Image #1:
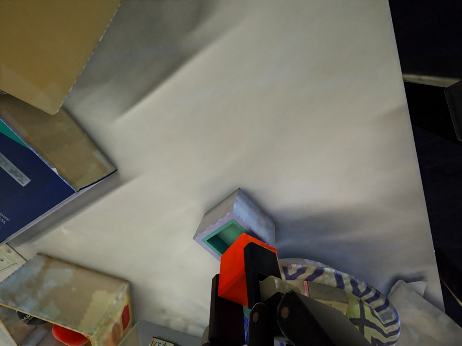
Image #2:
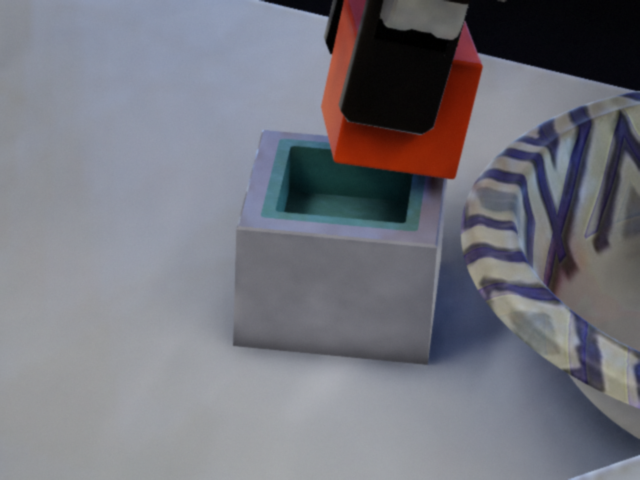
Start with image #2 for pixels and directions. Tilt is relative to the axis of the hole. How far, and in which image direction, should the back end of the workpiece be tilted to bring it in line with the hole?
9.2° to the left
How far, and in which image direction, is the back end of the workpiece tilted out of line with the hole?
9.2° to the right
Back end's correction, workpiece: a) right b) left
b
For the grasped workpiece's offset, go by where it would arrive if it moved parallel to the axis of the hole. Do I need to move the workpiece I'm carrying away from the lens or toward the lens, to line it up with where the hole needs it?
I need to move it toward the lens.
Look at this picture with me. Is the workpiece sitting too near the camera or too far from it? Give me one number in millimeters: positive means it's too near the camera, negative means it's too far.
-8.9 mm
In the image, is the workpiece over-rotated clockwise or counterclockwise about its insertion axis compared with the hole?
counterclockwise
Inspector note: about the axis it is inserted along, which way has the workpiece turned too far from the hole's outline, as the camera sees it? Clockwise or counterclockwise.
counterclockwise
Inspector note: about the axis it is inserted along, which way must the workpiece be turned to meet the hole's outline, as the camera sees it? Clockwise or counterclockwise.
clockwise
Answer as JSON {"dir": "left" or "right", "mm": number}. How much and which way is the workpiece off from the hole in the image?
{"dir": "right", "mm": 8.8}
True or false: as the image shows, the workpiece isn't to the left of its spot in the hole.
True
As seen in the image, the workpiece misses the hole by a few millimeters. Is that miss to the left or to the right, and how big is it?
To the right, 8.8 mm
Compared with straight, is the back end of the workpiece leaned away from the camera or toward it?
Away from the camera
